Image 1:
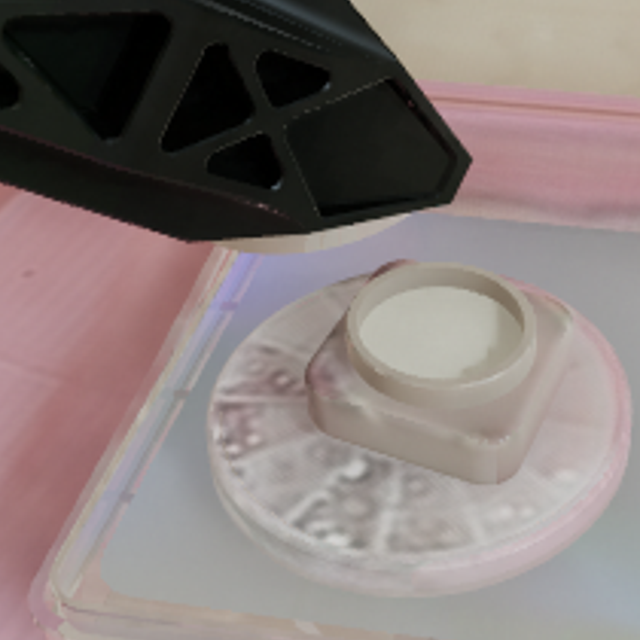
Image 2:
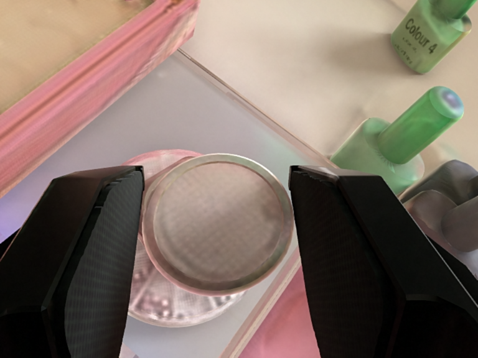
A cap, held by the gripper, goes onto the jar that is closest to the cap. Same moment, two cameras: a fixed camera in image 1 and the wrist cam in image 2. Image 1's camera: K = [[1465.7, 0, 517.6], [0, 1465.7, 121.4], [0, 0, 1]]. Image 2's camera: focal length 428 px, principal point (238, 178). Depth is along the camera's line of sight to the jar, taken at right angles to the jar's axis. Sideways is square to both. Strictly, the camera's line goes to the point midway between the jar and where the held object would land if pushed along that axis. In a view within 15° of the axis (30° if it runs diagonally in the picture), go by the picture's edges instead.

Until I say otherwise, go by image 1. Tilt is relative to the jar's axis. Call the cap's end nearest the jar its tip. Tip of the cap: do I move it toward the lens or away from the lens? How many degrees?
Away from the lens, 7°

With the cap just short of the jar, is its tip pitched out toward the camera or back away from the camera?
Out toward the camera

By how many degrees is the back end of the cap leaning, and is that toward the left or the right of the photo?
9°, toward the left.

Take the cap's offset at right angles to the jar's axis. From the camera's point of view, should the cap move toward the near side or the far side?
Toward the far side.

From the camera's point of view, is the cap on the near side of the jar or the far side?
The near side.

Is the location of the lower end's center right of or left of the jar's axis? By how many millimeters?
Left, 15 mm

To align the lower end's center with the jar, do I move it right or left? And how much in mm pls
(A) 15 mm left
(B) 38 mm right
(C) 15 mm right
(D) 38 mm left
C
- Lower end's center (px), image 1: (315, 183)
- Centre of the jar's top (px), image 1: (441, 319)
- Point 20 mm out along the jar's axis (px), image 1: (440, 200)
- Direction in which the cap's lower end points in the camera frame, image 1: [0.16, 0.87, 0.46]
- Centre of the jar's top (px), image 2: (188, 204)
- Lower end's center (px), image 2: (218, 226)
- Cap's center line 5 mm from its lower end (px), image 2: (219, 221)
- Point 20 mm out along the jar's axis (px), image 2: (199, 174)
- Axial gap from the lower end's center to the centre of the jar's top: 30 mm
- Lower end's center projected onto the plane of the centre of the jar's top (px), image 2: (196, 262)
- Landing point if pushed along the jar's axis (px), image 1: (329, 374)
